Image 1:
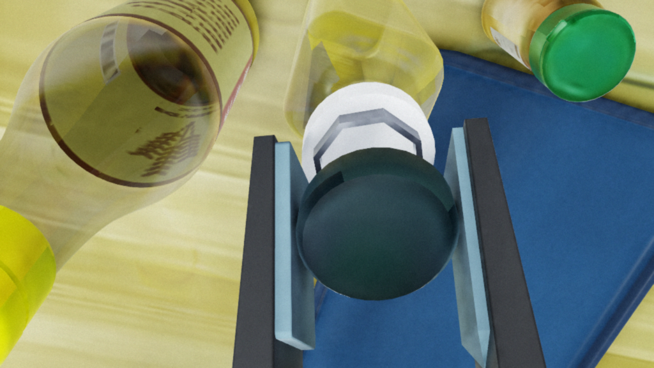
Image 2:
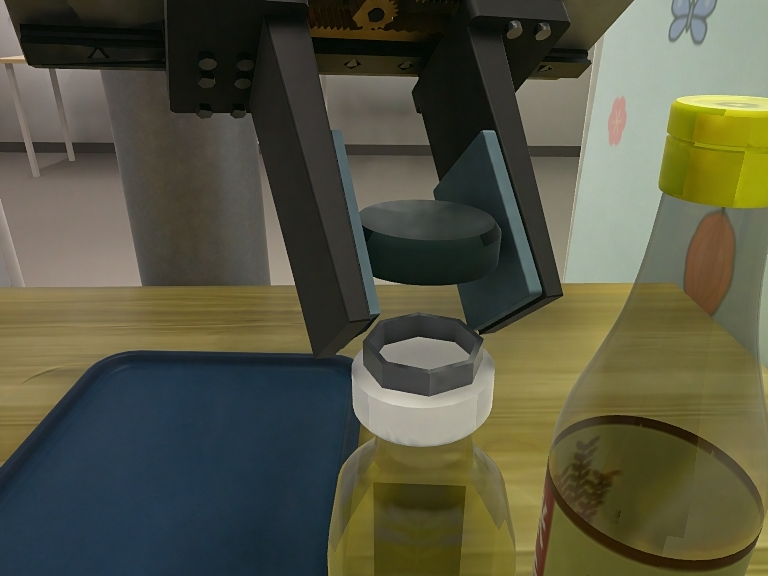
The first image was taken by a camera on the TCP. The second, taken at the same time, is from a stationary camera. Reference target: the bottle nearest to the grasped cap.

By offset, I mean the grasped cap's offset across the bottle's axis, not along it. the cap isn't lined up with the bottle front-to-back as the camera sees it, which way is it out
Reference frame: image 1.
back, away from the camera

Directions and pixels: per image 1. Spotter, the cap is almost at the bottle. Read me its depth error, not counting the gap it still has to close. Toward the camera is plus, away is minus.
-1.9 mm

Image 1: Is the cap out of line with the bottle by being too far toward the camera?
No

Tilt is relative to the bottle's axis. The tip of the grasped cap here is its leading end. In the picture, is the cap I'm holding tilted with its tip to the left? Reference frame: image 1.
No
